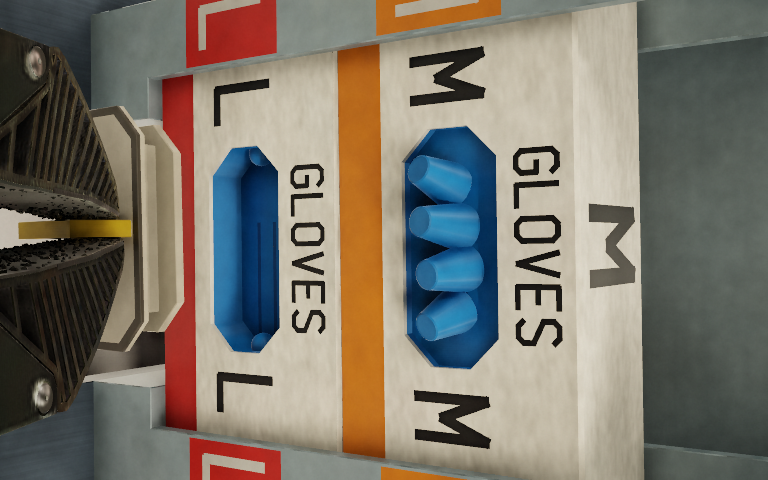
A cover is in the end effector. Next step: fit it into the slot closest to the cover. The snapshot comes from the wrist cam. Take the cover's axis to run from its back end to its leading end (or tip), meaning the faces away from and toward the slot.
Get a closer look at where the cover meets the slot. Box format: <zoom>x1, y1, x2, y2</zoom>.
<zoom>0, 60, 420, 480</zoom>
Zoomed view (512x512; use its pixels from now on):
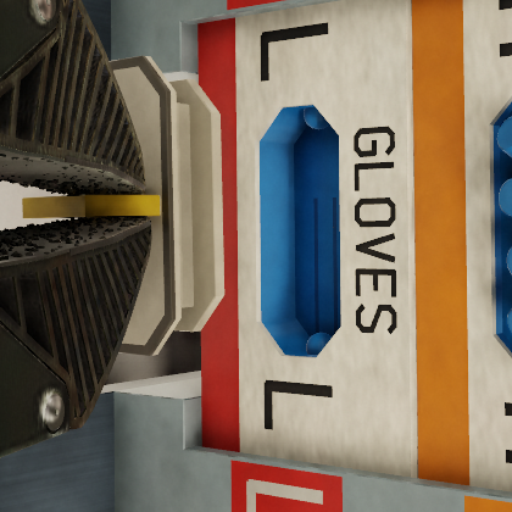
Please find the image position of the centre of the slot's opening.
(296, 230)
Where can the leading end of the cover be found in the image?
(182, 205)
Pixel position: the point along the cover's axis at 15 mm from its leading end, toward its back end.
(118, 206)
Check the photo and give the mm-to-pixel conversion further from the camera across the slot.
3.2
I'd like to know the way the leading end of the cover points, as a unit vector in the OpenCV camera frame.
[0.60, -0.02, 0.80]
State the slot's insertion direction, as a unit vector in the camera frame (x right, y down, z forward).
[0.55, 0.00, 0.83]
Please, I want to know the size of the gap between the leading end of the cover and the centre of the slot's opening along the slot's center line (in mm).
35.9 mm
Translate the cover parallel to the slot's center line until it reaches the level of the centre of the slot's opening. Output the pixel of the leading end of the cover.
(303, 207)
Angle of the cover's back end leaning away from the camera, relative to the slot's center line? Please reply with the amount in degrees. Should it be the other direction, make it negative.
3
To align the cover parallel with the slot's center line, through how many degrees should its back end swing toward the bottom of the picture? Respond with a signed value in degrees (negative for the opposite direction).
-1
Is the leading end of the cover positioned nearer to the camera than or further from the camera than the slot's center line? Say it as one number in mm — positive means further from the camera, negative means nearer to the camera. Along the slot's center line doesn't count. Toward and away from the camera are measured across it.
-1.9
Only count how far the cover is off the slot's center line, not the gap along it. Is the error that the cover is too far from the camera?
No
